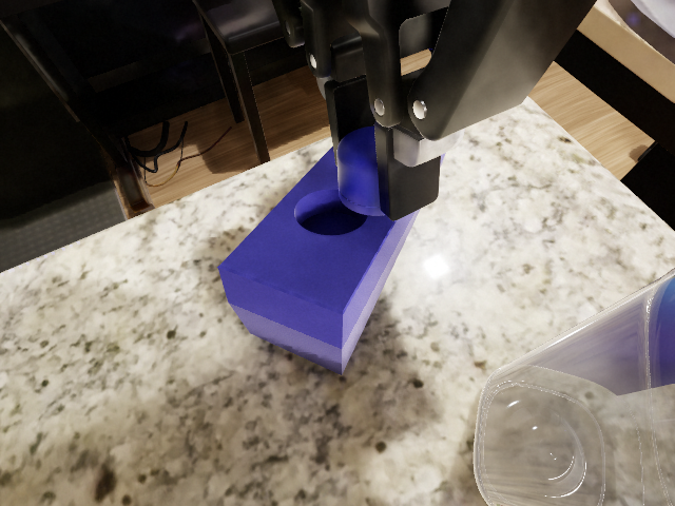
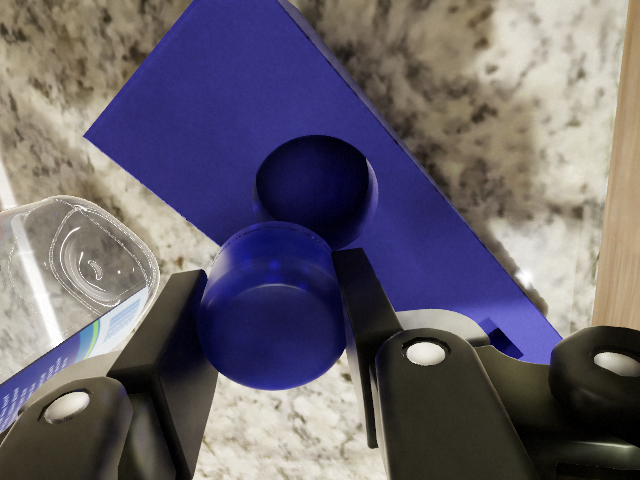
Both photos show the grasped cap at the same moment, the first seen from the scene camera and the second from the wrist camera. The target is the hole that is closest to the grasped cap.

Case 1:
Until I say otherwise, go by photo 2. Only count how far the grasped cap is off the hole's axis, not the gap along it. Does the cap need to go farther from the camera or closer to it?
Closer to the camera, by 15.6 mm.
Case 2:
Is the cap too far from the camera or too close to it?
Too far from the camera, by 15.6 mm.
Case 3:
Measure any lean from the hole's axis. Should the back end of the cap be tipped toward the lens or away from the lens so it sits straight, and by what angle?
Away from the lens, 4°
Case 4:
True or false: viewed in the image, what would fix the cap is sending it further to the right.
True
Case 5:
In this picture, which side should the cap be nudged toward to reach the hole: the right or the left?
It should be nudged toward the right.
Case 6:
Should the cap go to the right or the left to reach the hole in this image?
The right
